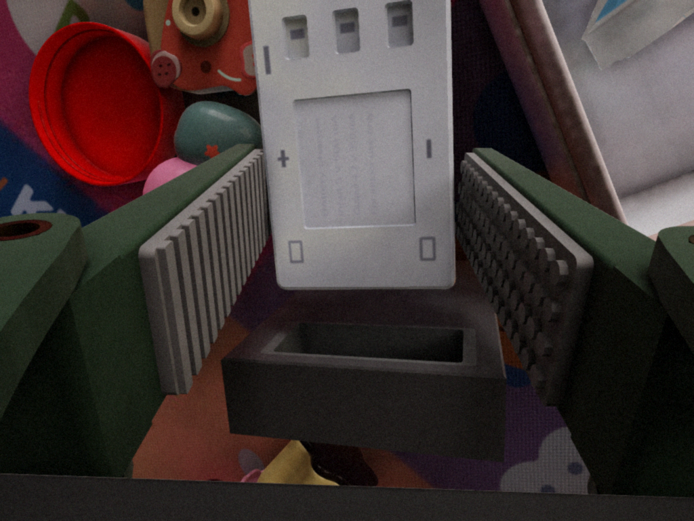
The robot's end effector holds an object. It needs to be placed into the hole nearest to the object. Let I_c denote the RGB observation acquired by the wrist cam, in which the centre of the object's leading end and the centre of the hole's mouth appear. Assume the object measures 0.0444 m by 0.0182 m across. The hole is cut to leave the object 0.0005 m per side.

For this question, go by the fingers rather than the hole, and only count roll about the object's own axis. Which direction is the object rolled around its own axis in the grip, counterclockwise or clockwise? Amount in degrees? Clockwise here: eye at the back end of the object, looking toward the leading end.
clockwise, 10 degrees
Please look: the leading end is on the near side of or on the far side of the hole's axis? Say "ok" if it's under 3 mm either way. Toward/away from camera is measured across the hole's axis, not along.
far side
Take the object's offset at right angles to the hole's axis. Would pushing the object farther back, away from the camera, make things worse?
Yes
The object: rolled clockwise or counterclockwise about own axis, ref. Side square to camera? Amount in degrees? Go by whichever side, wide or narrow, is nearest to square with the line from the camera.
clockwise, 11 degrees
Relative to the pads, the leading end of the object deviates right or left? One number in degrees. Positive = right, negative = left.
+5
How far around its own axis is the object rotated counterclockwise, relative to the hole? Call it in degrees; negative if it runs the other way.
+2
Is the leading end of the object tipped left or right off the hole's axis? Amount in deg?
right, 1 degree
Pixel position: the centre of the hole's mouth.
[370, 340]
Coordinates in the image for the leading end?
[368, 280]
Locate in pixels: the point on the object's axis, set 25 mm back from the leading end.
[362, 184]
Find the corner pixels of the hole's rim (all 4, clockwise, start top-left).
[298, 322], [463, 329], [462, 362], [272, 351]
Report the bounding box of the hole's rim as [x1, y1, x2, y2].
[272, 322, 463, 362]
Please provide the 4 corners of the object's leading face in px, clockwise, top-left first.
[277, 291], [299, 272], [454, 270], [454, 290]
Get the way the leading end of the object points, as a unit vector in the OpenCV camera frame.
[0.07, 0.97, 0.22]
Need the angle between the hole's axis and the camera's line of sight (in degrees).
66 degrees
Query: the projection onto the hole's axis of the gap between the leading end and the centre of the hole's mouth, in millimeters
13.5 mm
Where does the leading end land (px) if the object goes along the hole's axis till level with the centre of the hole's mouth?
[370, 328]
